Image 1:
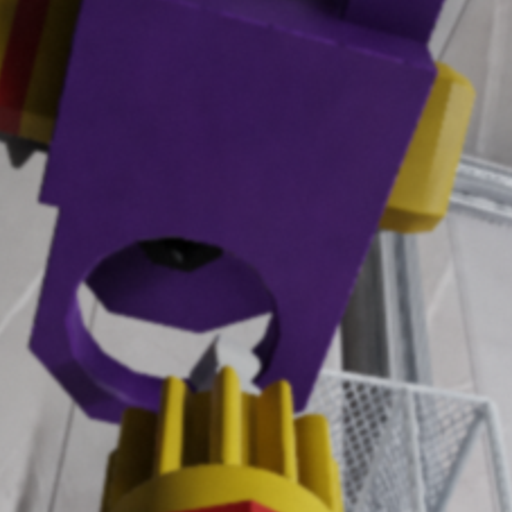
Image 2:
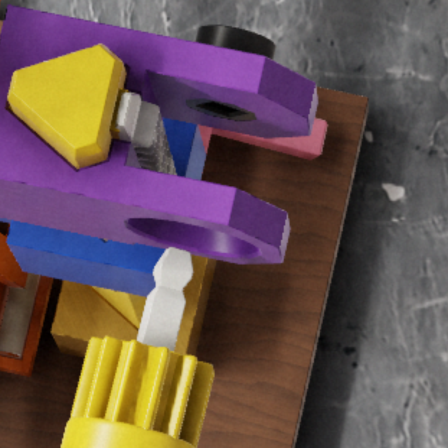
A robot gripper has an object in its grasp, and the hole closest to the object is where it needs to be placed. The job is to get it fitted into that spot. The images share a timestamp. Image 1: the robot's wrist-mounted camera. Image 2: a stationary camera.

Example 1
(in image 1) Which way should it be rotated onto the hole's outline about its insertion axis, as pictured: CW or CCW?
CW
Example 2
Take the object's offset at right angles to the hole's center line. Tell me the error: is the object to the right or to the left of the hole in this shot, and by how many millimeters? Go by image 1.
To the right, 7 millimeters
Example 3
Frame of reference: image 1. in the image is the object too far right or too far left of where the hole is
too far right
